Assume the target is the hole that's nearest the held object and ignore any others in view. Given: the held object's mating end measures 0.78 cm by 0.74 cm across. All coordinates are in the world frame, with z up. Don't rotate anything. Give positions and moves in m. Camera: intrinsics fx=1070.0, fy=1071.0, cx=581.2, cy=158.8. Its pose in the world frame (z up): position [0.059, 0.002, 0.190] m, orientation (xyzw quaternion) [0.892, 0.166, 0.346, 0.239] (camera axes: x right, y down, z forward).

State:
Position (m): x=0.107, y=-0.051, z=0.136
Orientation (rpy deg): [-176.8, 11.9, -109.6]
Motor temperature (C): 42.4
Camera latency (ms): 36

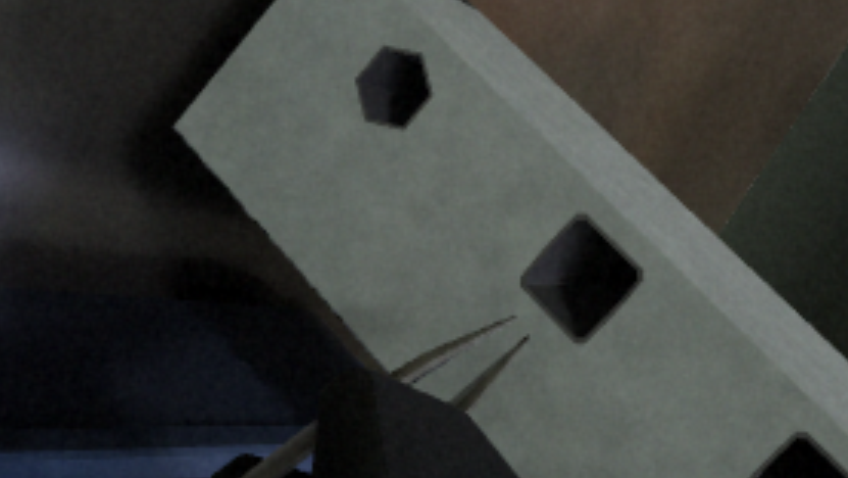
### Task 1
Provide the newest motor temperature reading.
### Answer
42.4 C
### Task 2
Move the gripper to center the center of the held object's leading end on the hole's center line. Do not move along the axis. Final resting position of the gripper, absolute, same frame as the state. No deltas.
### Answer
x=0.107, y=-0.045, z=0.133
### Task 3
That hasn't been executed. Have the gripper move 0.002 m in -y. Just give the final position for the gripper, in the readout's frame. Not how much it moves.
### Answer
x=0.107, y=-0.053, z=0.136
